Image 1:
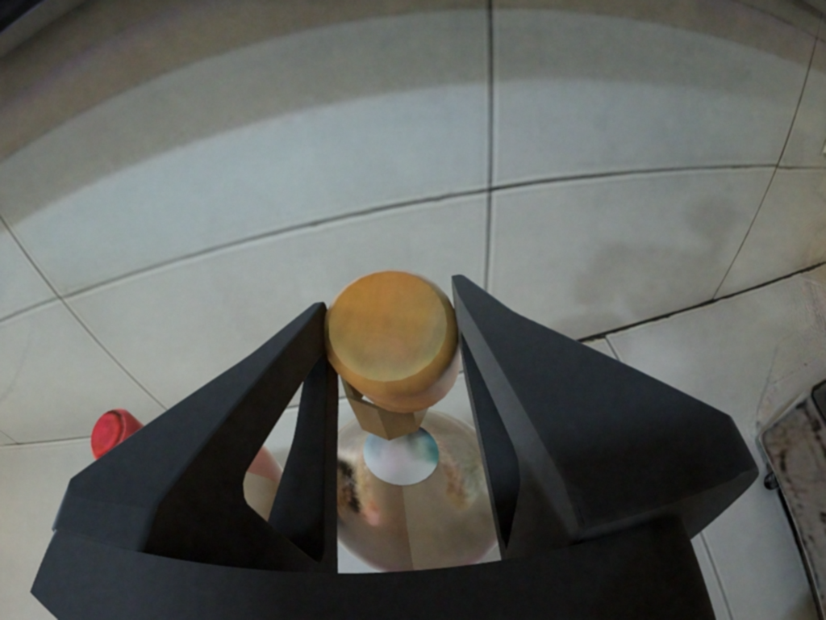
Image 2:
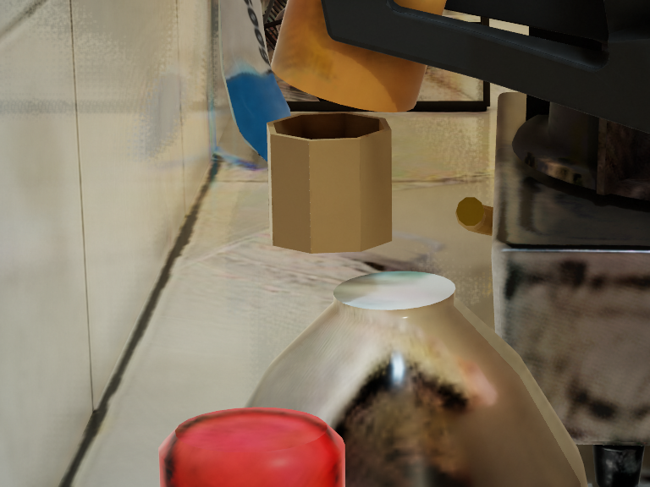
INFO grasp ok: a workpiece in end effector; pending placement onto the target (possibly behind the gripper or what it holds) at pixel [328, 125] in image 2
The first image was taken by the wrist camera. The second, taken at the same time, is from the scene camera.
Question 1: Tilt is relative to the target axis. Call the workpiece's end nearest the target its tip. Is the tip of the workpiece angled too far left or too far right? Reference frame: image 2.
Too far left

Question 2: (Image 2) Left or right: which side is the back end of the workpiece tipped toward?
Right

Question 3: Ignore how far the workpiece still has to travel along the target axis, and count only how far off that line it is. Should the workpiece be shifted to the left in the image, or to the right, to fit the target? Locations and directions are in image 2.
It should be shifted to the left.

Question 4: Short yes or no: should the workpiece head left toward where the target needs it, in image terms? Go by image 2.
Yes

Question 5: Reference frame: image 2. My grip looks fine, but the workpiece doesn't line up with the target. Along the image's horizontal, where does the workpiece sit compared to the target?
To the right of it.

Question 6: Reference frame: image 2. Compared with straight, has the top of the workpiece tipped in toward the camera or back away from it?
It has tipped 4 degrees in toward the camera.

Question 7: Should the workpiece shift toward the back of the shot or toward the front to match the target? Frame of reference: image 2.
Toward the front

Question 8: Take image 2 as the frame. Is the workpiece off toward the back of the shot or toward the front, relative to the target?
Toward the back

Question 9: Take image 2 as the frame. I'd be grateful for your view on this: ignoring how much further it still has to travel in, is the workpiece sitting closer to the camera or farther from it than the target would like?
farther
